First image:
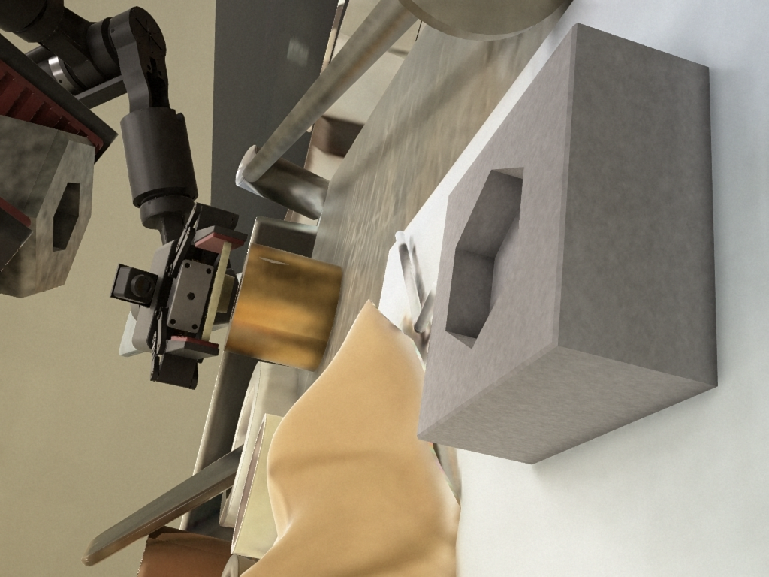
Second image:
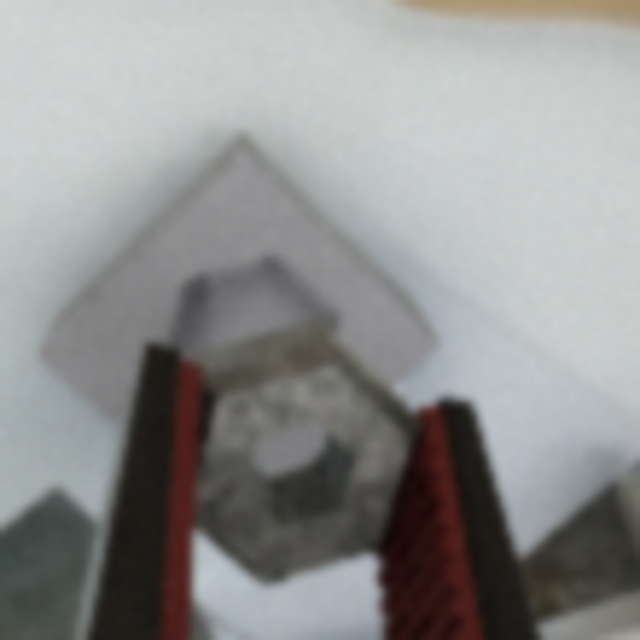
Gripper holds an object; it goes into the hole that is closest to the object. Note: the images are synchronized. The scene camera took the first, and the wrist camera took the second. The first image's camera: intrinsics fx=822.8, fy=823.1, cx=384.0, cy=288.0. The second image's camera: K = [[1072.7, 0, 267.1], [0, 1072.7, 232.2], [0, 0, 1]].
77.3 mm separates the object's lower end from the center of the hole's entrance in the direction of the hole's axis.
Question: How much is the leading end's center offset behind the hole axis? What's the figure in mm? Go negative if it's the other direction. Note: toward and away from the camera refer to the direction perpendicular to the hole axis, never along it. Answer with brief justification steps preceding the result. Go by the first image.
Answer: The first image: leading end at (66, 216), hole at (481, 254)
The second image: leading end at (282, 429), hole at (250, 342)
Let g be the gap along the axis, d the offset away from the first image's camera, and s the offset downward in the first image
s ≈ 13.3 mm
In the first image it looks 75.7 mm out along the axis: 0.96 g + 0.29 d - 0.01 s = 75.7
In the second image it looks 3.6 mm across the axis (right is positive): 0.97 d - 0.23 s = 3.6
Solving: g = 76.9 mm, d = 6.9 mm
So: 6.9
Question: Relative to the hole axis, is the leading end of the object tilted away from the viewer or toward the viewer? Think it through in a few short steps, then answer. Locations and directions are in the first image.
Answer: If it were straight, the object would be seen about 100° from end-on
It's seen about 106° from end-on
Its back end leans 106 - 100 = 6° away from the viewer, so its leading end points toward the viewer
So: Toward
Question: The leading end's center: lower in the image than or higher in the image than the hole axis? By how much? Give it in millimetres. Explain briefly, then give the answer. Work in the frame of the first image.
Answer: Leading end at (66, 216), hole at (481, 254)
Gap along the axis ≈ 77.3 mm
Pushed straight in, it lands at (455, 316)
Its miss has a component of 66.5 px toward the bottom of the picture
Scale that way ≈ 5.02 px/mm
Offset = 66.5 / 5.02 = 13.2 mm
So: Lower, 13.2 mm
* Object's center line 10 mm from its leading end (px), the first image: (12, 203)
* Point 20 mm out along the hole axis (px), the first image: (384, 228)
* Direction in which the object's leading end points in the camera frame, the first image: [0.97, 0.24, 0.09]
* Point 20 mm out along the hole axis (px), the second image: (253, 377)
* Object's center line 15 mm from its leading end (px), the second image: (300, 472)
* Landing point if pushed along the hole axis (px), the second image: (262, 277)
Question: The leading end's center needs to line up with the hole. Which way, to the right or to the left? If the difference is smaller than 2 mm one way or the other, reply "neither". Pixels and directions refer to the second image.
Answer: Left
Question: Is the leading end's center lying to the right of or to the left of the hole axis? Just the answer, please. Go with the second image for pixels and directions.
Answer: Right
